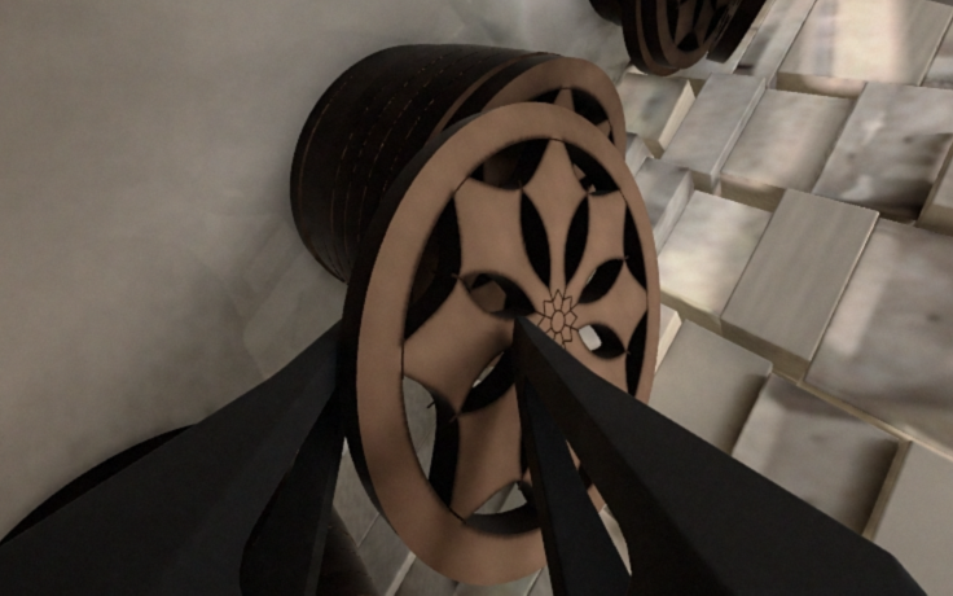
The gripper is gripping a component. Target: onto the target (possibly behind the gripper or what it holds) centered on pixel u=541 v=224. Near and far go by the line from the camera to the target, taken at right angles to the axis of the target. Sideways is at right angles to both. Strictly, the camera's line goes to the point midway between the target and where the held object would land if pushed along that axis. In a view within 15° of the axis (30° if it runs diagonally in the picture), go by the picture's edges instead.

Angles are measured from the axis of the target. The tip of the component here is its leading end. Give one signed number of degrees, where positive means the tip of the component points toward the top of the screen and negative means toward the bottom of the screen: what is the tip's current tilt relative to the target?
-17

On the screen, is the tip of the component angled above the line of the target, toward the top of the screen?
No

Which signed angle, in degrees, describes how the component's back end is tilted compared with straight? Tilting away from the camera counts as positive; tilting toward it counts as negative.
-13°

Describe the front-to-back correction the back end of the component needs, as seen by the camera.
Leaning away from the camera

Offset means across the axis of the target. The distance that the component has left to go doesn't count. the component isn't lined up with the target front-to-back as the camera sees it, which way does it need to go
back, away from the camera

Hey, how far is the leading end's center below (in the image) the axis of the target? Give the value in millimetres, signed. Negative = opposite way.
30.7

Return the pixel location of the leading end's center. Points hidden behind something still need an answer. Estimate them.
(533, 315)

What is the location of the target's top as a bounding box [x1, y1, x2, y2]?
[412, 57, 626, 369]

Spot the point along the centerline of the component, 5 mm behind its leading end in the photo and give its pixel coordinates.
(545, 318)

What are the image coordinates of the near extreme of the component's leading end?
(354, 259)

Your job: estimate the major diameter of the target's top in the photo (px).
334 px

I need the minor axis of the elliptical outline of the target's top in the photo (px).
176 px

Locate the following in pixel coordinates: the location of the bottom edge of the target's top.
(464, 370)

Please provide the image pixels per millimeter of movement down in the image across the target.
2.4

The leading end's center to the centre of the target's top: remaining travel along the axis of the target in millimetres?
27.0 mm

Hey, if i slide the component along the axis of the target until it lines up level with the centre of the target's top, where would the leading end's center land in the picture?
(474, 276)

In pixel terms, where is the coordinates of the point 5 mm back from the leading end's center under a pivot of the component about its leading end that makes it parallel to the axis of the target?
(545, 323)

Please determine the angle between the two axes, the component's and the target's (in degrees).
21°
